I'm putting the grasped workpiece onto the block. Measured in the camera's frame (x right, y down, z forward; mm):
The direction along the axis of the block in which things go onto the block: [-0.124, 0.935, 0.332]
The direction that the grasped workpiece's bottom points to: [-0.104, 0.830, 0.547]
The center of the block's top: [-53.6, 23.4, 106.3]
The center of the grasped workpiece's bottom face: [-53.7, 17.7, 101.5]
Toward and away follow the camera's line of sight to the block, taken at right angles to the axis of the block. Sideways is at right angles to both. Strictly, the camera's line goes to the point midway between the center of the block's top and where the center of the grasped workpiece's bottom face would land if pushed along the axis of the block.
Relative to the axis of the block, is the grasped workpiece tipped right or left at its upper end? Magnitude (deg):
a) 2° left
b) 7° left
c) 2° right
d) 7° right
b

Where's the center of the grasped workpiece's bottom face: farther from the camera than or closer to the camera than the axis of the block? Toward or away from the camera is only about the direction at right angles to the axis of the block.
closer

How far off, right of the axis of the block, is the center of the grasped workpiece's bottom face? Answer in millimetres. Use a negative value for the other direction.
-2

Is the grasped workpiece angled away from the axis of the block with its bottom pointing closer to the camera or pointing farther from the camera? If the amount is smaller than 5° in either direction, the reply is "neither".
farther
